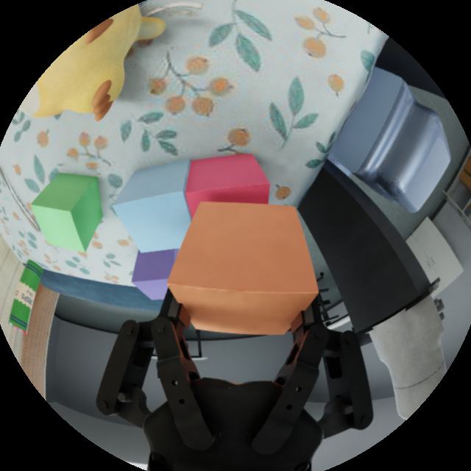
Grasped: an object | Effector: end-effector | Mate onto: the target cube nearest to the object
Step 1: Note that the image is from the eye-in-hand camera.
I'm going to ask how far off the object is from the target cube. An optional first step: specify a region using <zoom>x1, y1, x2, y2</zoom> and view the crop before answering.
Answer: <zoom>140, 140, 350, 350</zoom>
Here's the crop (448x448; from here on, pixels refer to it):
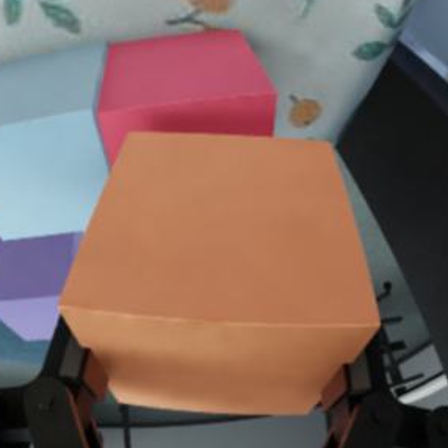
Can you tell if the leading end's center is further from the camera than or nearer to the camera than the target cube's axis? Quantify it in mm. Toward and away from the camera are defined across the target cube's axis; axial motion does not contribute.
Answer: Further, 2.0 mm
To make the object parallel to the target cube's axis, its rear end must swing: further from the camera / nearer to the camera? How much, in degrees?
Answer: Further, 7°
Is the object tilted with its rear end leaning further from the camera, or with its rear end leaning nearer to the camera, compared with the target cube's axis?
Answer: Nearer
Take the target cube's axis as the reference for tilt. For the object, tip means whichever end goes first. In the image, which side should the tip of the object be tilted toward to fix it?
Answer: Left
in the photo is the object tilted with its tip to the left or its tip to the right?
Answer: right
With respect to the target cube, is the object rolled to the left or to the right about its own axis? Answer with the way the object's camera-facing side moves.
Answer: Right
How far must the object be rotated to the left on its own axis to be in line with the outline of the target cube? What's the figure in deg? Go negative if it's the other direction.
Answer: 2
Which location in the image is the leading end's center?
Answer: (225,209)
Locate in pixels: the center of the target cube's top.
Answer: (193,169)
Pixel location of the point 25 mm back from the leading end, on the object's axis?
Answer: (222,258)
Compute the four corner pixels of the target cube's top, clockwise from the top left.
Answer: (94,113), (278,92), (265,211), (129,229)
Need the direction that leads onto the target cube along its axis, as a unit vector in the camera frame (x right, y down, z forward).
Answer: [-0.14, -0.73, 0.67]
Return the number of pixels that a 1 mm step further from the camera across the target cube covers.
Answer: 1.7
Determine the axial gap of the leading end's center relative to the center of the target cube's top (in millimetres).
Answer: 24.6 mm
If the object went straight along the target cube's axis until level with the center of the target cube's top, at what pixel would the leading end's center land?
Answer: (215,168)
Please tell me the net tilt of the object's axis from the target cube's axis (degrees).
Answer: 13°
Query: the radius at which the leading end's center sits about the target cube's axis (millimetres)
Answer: 9.9 mm
